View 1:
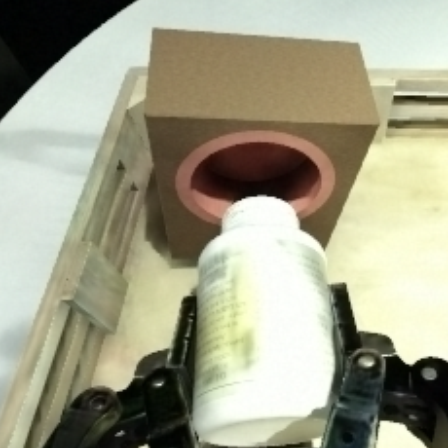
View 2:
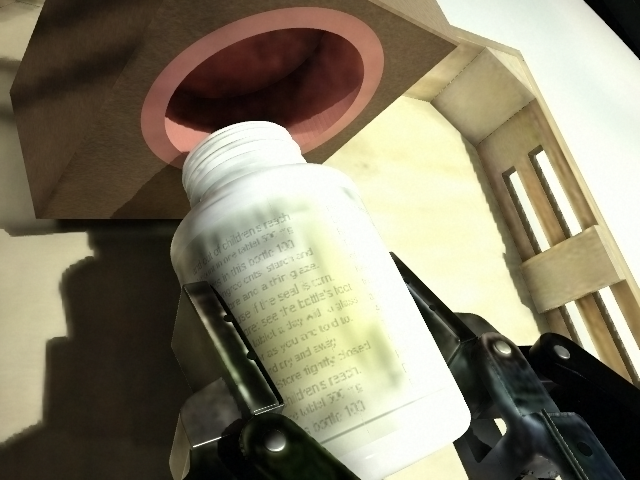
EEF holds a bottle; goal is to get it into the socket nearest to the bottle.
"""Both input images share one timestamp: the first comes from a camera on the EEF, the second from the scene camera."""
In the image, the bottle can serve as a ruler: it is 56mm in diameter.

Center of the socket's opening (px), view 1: [256, 187]
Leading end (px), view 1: [260, 219]
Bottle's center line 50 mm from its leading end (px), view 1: [265, 315]
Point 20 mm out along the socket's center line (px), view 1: [259, 226]
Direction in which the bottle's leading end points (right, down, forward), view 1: [-0.08, -0.82, 0.57]
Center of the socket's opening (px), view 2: [268, 107]
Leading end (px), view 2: [239, 158]
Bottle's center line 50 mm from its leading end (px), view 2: [300, 305]
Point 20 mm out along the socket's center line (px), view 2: [293, 168]
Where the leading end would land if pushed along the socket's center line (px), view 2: [236, 152]
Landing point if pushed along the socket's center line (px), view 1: [259, 215]
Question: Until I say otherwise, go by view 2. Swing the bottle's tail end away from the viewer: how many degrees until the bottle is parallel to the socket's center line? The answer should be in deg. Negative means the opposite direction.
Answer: 4.2
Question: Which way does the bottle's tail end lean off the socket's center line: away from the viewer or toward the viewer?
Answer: Toward
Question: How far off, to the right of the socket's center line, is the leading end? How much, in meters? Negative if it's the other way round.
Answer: -0.0133
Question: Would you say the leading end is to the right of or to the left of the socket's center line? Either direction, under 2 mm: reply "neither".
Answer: Left
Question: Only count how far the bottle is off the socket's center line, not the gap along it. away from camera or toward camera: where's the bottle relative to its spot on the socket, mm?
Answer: away from camera, 17.0 mm
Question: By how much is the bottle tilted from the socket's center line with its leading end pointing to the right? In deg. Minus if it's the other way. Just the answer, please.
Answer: -2.7
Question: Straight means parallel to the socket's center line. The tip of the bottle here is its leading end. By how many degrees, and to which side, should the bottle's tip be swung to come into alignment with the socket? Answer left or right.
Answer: 2.7 degrees, right
